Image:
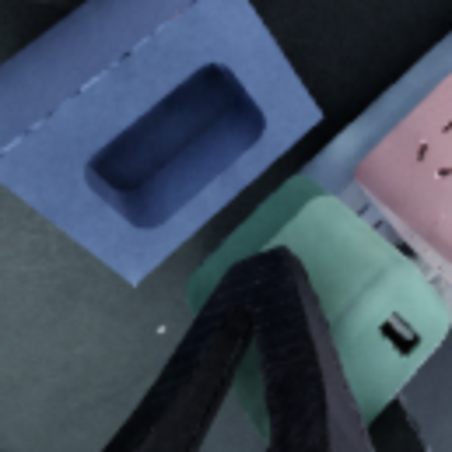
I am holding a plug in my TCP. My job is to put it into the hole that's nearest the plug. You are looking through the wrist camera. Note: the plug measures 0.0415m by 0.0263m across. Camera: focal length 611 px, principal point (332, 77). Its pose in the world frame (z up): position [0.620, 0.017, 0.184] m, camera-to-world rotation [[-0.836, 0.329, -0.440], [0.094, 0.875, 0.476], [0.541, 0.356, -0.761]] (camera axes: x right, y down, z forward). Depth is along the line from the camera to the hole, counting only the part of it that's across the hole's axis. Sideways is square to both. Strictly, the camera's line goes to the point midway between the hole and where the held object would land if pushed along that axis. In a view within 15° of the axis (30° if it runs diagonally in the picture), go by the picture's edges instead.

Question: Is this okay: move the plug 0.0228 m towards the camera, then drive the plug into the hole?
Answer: No. Swing the plug's tail end 7° away from the camera, pivoting on its leading end. Twist it 3° clockwise, as seen from its tail end. Then make that move, and slide it straight in.

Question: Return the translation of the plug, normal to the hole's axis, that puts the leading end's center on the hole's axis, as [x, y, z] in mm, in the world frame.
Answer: [8.0, -21.4, 0.0]

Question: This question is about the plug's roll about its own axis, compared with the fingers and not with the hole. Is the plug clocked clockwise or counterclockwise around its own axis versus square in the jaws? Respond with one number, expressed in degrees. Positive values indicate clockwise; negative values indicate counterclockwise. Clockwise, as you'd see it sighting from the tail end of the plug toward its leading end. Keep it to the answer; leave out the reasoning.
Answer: -1

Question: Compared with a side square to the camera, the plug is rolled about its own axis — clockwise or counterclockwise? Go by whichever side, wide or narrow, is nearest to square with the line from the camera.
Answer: Counterclockwise

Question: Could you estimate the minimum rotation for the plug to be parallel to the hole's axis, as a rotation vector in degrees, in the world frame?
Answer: [-7, -2, 0]

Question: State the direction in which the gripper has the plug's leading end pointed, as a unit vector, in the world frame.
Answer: [-0.03, 0.12, -0.99]
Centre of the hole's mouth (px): (181, 148)
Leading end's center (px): (244, 225)
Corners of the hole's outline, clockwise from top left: (71, 172), (218, 52), (273, 127), (147, 238)
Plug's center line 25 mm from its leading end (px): (284, 273)
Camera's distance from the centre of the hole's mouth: 16.9 cm
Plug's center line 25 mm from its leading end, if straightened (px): (289, 281)
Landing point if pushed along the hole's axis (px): (223, 198)
